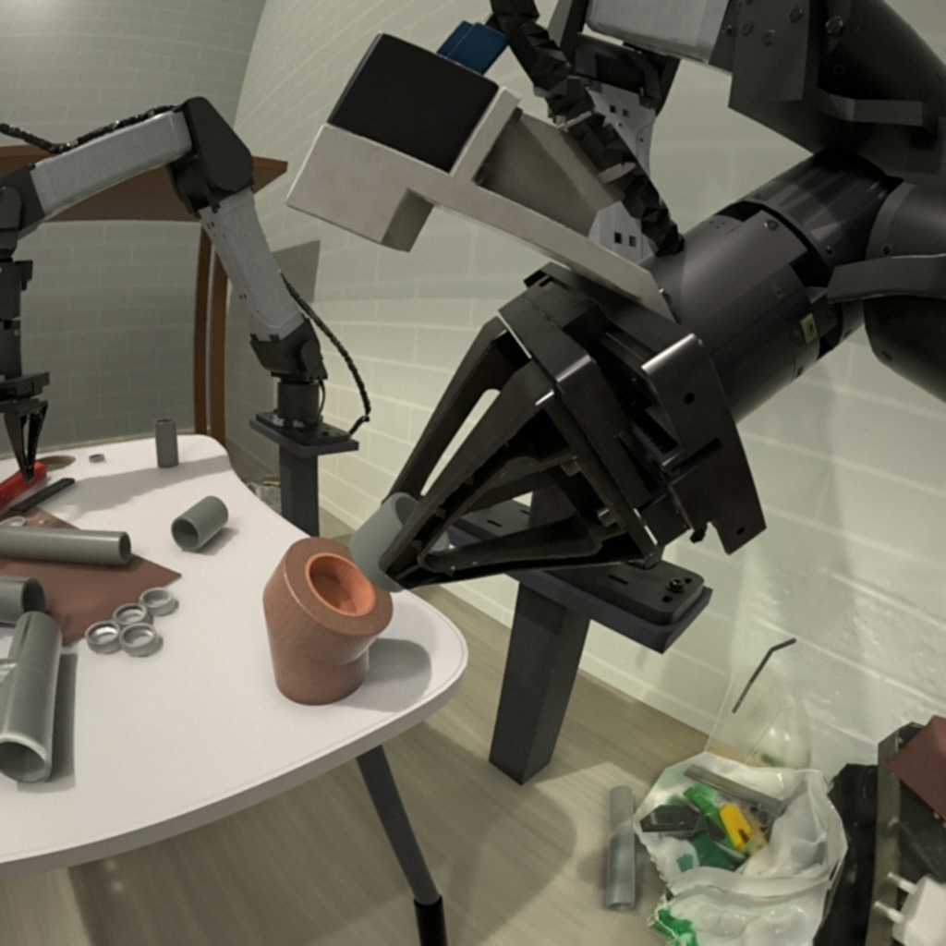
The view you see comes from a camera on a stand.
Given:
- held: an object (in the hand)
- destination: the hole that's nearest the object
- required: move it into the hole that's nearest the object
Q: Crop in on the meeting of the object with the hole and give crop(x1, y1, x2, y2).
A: crop(210, 500, 470, 760)
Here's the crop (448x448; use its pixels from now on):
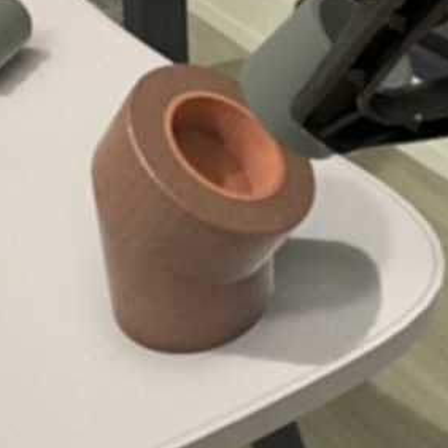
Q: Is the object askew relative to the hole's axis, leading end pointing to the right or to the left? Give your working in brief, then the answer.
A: Leading end at [291, 106]
10 mm back along its center line: [323, 77]
If it were straight, that would be at [318, 73]
The difference has a component of 6.1 px to the right
At about 5.16 px/mm, that's 6.1 / 5.16 = 1.2 mm
Its rear end leans asin(1.2 / 10) = 7° that way, so its leading end points to the left
So: Left
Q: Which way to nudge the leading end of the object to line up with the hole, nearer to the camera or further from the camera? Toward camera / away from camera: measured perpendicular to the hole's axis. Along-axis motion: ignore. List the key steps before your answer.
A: Leading end at [291, 106], hole at [225, 143]
Gap along the axis ≈ 32.3 mm
Pushed straight in, it lands at [216, 198]
Its miss has a component of 48.2 px nearer to the camera
Scale that way ≈ 2.79 px/mm
Offset = 48.2 / 2.79 = 17.3 mm
So: Further
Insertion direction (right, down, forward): [-0.61, 0.72, 0.32]
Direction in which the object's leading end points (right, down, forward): [-0.70, 0.65, 0.30]
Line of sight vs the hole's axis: 51°
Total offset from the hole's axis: 18.4 mm
